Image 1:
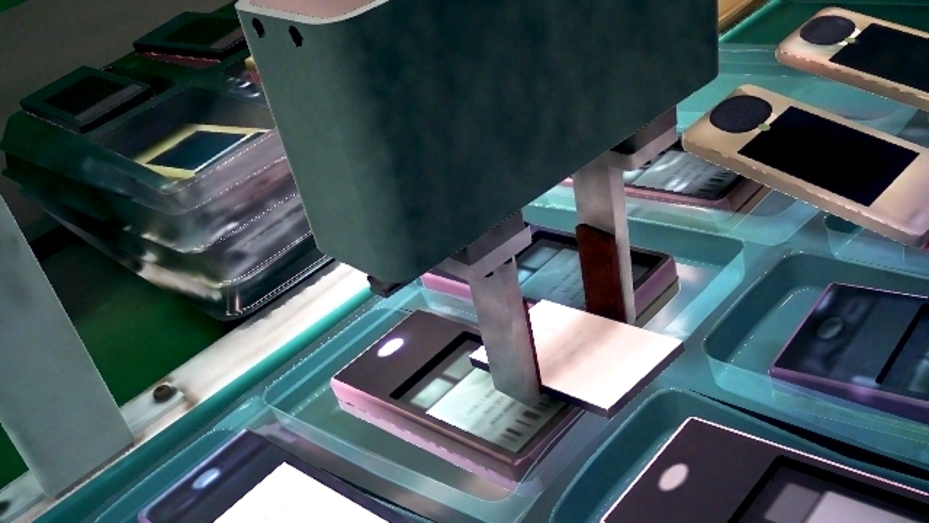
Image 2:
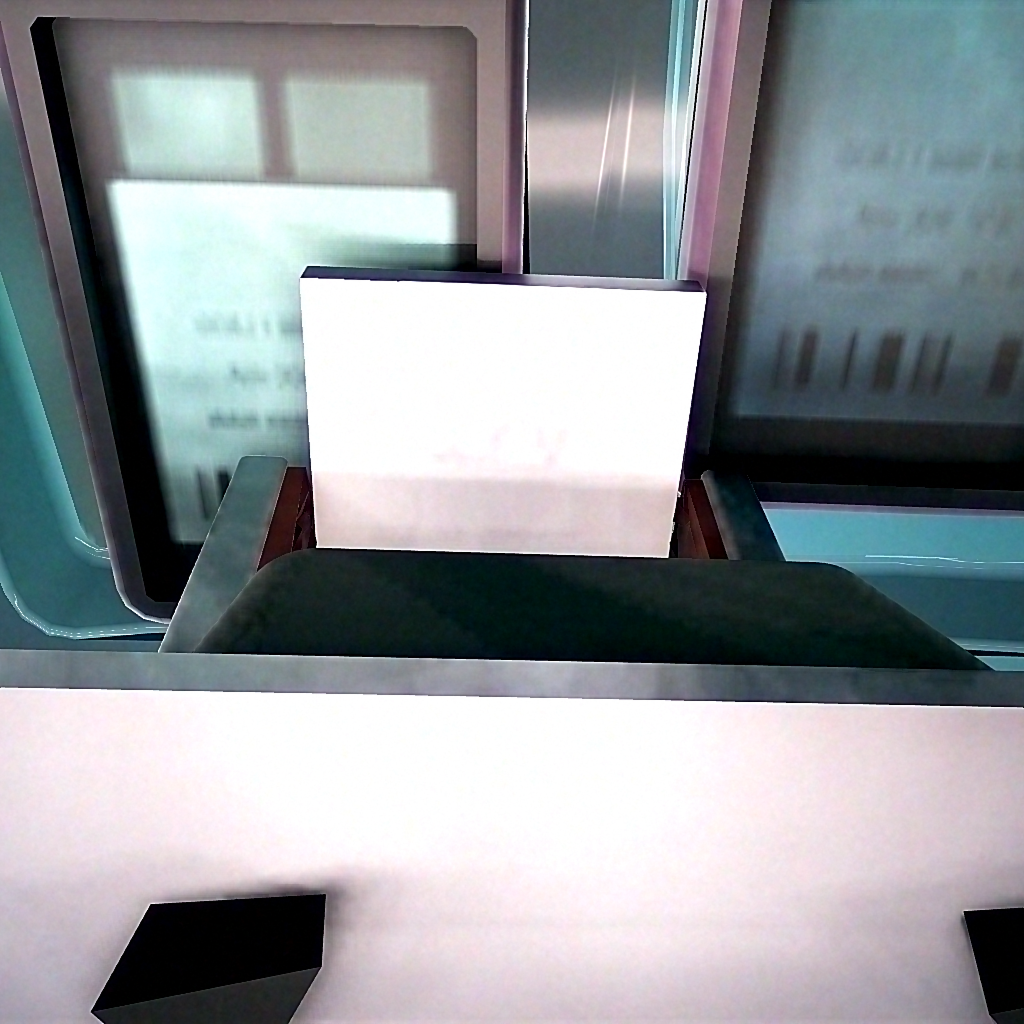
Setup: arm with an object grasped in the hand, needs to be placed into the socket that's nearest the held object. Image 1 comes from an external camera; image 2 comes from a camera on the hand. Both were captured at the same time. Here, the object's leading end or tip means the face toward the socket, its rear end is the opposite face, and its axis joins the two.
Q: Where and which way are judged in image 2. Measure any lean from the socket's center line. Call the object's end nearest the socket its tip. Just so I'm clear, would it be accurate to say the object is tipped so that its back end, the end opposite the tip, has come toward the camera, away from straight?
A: Yes
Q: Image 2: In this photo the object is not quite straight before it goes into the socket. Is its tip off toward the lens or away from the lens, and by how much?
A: Away from the lens, 2°
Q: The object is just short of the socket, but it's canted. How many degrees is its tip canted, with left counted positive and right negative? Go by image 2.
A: +3°
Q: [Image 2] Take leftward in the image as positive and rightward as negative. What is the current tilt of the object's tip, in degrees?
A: 3°
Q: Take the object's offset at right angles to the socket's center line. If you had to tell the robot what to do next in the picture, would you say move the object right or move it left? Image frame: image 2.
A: I'd say move it left.
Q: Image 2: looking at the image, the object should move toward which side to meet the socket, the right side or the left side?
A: the left side
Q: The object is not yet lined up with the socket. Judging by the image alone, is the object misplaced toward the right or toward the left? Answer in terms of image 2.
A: Toward the right
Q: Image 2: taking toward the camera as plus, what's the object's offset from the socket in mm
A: -14.5 mm
